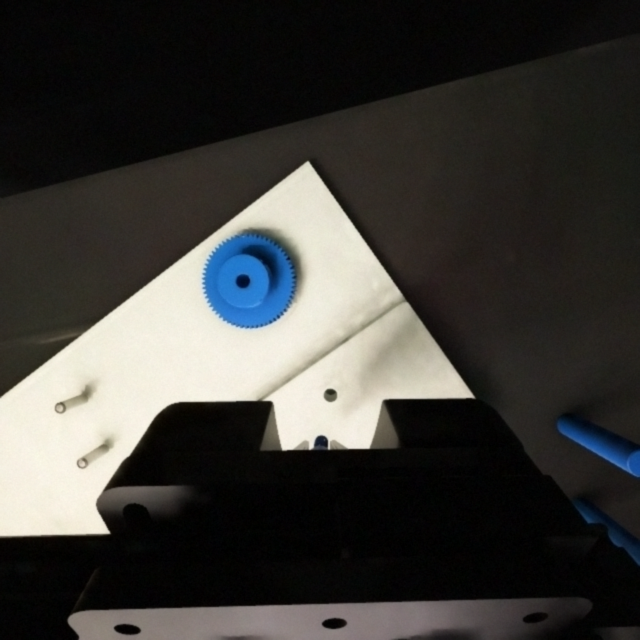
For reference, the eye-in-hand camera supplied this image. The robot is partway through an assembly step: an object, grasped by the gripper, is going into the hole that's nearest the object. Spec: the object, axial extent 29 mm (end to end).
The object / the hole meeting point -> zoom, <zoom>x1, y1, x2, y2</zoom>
<zoom>260, 390, 370, 500</zoom>
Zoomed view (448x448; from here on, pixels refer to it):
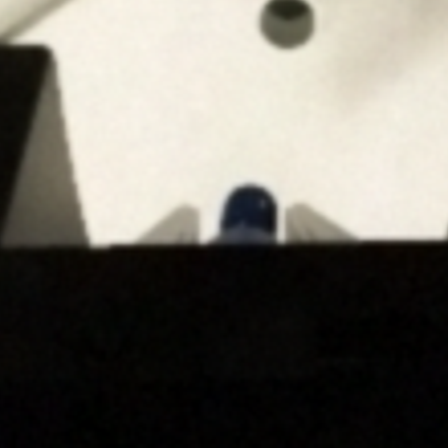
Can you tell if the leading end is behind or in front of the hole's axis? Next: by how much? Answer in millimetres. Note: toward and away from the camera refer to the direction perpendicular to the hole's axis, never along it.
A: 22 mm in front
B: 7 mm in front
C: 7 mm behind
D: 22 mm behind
D
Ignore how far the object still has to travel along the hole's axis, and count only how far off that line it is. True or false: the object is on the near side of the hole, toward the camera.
False
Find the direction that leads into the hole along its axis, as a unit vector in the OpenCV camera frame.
[0.05, -0.07, 1.00]
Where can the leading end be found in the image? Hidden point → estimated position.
(250, 211)
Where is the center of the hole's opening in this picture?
(287, 21)
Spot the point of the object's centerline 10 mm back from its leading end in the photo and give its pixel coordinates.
(247, 240)
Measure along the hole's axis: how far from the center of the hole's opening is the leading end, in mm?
20 mm
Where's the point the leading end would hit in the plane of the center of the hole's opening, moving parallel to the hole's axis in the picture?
(255, 151)
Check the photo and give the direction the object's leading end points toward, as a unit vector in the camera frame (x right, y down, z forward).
[0.04, 0.02, 1.00]
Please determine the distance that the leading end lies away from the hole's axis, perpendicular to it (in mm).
22
